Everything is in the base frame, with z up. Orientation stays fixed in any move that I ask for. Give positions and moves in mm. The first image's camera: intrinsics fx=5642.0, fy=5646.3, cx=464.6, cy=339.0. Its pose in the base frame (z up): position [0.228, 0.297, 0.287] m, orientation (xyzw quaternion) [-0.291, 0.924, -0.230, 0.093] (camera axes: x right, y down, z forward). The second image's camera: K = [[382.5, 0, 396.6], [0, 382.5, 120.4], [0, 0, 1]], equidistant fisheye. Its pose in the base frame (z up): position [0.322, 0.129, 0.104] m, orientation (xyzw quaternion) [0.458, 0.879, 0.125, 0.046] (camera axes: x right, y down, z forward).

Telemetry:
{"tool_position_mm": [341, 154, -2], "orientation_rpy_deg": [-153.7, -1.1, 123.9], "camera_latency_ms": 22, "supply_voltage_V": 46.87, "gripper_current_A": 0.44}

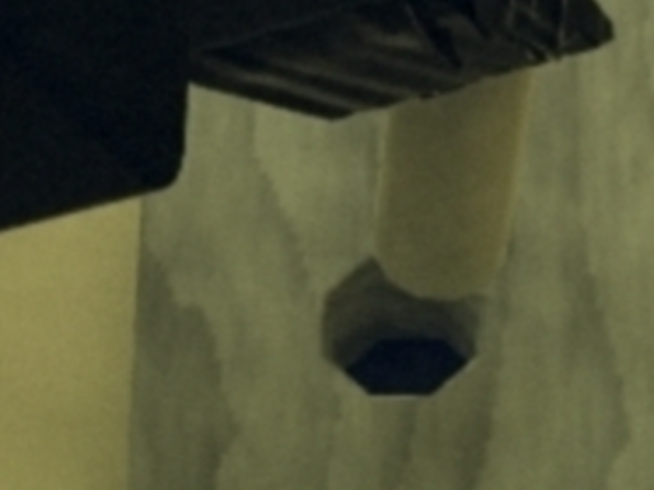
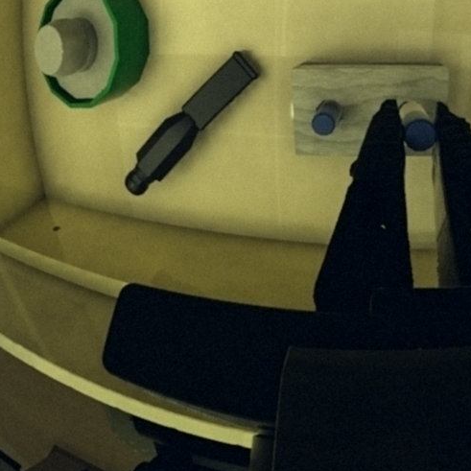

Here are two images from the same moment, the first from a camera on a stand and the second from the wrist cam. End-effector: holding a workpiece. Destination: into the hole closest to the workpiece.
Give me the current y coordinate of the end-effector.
154
